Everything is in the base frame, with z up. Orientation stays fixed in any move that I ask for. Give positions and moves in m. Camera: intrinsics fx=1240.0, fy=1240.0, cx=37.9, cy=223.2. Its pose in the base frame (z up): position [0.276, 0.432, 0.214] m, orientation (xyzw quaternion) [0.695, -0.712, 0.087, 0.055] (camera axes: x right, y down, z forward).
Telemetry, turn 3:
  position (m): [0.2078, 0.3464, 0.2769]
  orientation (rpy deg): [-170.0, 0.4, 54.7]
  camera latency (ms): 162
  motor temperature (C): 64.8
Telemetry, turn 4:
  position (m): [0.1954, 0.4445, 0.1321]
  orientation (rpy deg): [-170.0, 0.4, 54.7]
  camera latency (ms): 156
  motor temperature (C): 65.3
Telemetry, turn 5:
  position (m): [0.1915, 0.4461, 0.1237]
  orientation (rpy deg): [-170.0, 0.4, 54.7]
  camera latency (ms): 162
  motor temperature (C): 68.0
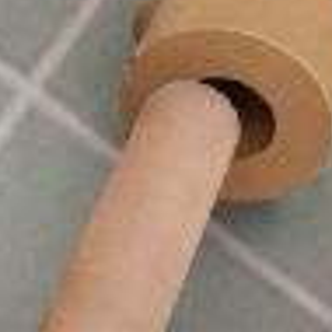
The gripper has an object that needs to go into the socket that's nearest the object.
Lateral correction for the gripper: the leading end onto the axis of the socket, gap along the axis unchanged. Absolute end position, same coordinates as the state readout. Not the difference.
[0.1895, 0.4422, 0.1245]
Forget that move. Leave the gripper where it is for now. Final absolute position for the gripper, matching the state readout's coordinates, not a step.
[0.1915, 0.4461, 0.1237]
